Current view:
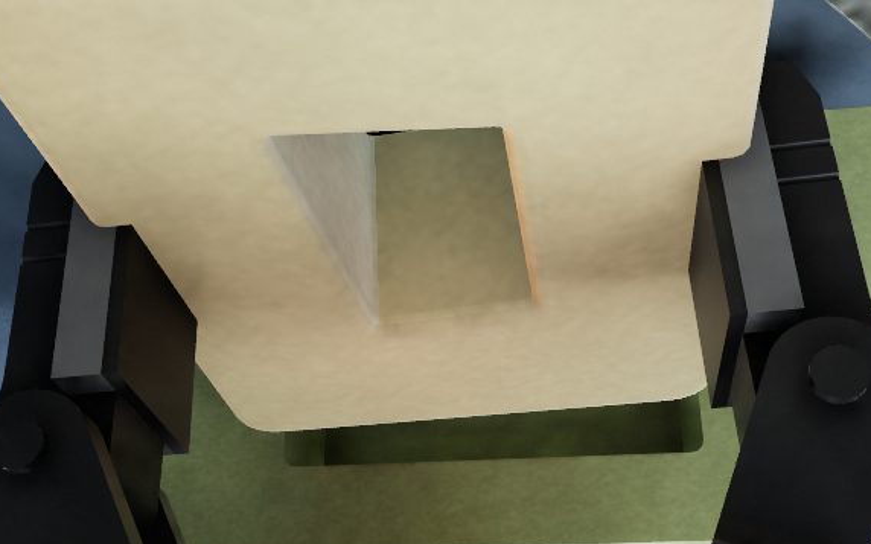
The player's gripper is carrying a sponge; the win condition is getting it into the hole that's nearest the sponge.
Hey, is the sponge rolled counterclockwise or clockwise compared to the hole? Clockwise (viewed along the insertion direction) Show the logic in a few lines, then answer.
Across its leading end, its midline runs from (261, 344) to (679, 308)
Matched to the hole, that would run from (262, 335) to (680, 317)
So it's rolled about 3° counterclockwise
Answer: counterclockwise
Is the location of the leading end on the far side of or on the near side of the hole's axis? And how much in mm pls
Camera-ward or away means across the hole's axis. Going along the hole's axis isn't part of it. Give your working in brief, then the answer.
Leading end at (467, 326), hole at (487, 372)
Gap along the axis ≈ 24.6 mm
Pushed straight in, it lands at (480, 391)
Its miss has a component of 17.1 px to the near side
Scale that way ≈ 5.38 px/mm
Offset = 17.1 / 5.38 = 3.2 mm
Answer: near side, 3.2 mm
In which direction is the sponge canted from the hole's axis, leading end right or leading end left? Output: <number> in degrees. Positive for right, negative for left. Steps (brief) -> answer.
Leading end at (467, 326)
50 mm back along its center line: (434, 131)
If it were straight, that would be at (427, 132)
The difference has a component of 6.5 px right
At about 8.8 px/mm, that's 6.5 / 8.8 = 0.7 mm
Its tail end leans asin(0.7 / 50) = 1° that way, so its leading end points left
Answer: -1
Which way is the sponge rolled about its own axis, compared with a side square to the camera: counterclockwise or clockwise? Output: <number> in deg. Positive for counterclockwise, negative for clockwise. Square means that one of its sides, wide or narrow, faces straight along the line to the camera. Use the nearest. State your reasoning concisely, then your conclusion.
Across its leading end, its midline runs from (261, 344) to (679, 308)
Square to the camera, that would run from (261, 362) to (675, 291)
So it's rolled about 5° clockwise
Answer: -5
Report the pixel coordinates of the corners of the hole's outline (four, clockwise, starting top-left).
(293, 301), (685, 280), (704, 451), (282, 467)
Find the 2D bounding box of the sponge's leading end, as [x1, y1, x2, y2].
[259, 222, 694, 436]
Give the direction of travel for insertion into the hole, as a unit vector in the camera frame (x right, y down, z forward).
[0.12, 0.46, 0.88]
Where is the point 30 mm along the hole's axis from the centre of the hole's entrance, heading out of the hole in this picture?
(472, 289)
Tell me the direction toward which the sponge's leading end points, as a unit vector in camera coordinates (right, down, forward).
[0.11, 0.46, 0.88]
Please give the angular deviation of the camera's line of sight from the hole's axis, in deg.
24 degrees
